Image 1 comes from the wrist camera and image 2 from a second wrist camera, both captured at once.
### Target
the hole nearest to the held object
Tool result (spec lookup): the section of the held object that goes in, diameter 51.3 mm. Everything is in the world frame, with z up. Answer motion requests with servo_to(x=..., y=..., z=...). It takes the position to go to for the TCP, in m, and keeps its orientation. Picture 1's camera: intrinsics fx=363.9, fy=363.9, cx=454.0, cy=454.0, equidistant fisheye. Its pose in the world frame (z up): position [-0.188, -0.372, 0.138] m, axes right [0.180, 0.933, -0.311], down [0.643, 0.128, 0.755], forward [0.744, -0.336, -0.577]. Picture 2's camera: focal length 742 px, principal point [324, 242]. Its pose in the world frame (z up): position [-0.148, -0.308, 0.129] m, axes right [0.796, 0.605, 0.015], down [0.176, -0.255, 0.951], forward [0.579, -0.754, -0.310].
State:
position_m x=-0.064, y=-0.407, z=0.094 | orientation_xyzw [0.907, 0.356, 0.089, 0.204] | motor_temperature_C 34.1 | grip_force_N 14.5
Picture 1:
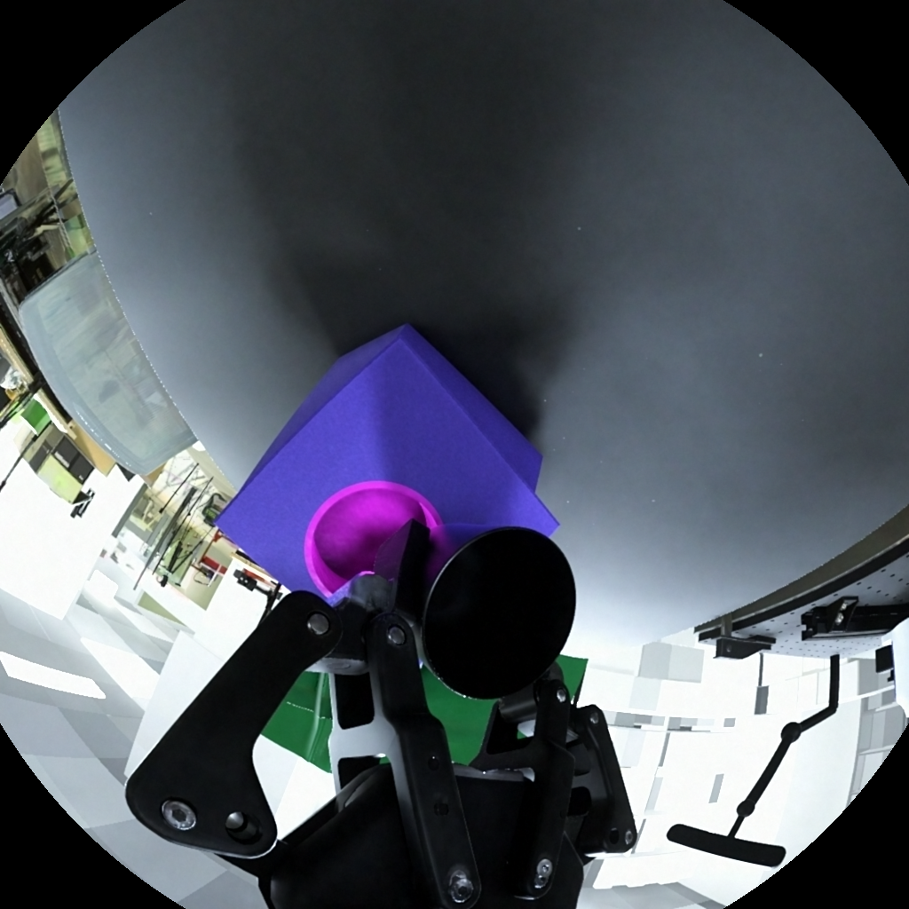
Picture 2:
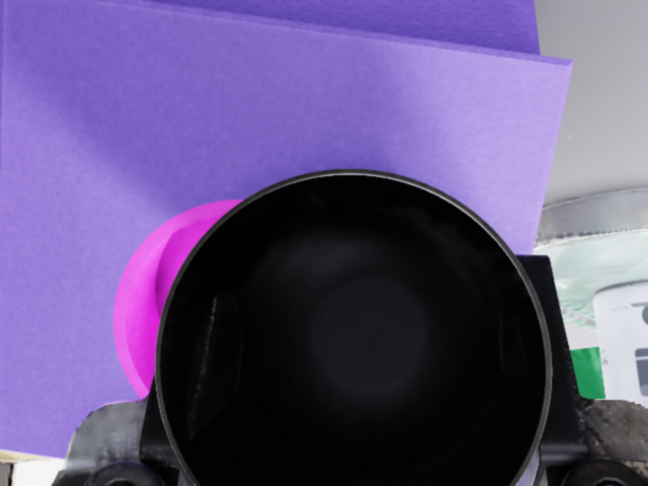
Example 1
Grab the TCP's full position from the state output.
x=-0.064, y=-0.407, z=0.094

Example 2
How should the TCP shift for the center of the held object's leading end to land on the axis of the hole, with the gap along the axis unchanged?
servo_to(x=-0.083, y=-0.425, z=0.096)

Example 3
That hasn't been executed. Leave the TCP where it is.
servo_to(x=-0.064, y=-0.407, z=0.094)
